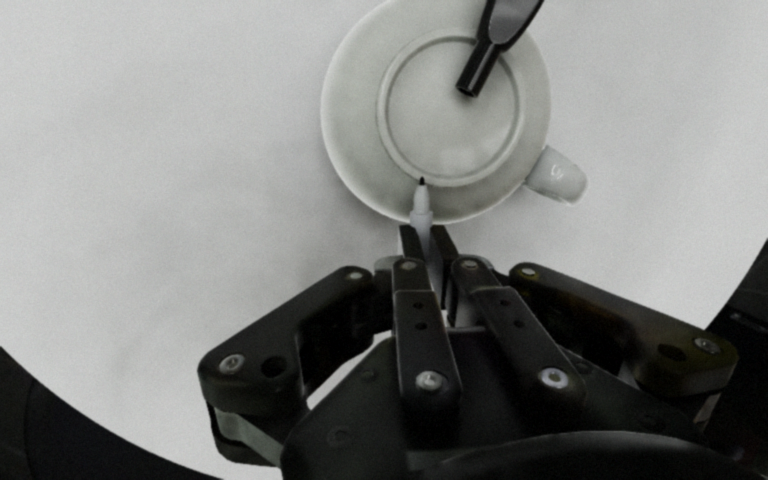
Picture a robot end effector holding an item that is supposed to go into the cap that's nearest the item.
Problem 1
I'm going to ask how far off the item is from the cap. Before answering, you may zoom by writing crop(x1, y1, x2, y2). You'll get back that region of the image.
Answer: crop(320, 70, 510, 260)
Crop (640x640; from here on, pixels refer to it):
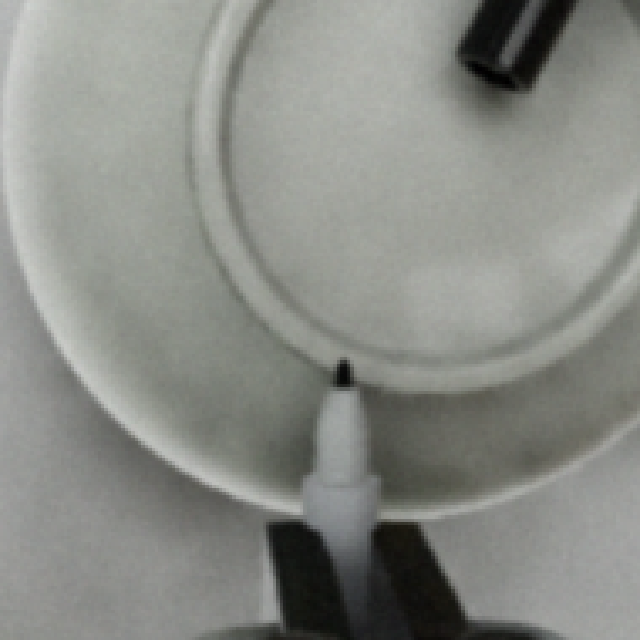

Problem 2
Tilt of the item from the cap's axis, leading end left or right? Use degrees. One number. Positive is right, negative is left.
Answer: -26

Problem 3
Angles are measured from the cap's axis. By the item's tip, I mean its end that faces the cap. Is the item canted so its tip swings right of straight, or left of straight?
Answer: Left

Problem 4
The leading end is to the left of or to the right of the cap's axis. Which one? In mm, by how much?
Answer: left, 0.1 mm

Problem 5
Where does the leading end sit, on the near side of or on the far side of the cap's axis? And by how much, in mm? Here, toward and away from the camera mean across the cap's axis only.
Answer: far side, 4.4 mm

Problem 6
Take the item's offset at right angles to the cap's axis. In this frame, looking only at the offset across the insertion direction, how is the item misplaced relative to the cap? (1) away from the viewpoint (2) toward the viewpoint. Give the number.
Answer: 1

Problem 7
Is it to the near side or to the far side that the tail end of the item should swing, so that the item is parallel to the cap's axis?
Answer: near side

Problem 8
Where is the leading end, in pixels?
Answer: (344, 355)

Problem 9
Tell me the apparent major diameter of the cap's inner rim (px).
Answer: 63 px

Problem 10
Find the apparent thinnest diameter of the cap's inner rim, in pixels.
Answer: 14 px

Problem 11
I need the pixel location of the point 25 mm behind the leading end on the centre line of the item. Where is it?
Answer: (339, 545)

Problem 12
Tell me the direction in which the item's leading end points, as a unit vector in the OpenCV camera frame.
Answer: [0.00, -0.96, -0.29]

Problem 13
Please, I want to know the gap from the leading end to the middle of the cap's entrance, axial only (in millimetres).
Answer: 36.7 mm

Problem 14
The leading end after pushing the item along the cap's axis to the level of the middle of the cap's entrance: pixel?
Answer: (487, 81)

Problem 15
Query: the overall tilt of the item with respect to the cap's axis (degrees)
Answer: 27°
